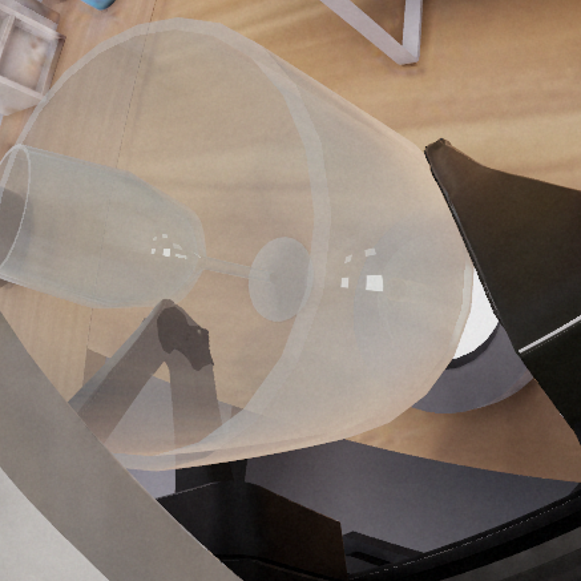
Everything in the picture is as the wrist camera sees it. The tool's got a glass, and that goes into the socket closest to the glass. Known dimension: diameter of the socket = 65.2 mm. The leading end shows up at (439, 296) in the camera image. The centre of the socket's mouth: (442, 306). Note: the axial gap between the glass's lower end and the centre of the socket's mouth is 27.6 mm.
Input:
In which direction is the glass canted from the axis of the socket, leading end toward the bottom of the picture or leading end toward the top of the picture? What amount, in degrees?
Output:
up, 1°
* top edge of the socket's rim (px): (454, 243)
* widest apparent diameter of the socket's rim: 128 px
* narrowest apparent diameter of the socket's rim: 115 px
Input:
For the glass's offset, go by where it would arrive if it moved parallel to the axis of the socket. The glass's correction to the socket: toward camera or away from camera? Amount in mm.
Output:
Away from camera, 10 mm.
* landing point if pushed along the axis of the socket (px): (462, 300)
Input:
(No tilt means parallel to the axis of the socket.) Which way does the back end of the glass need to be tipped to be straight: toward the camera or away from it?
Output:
The back end needs to be tipped away from the camera.
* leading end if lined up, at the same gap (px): (417, 302)
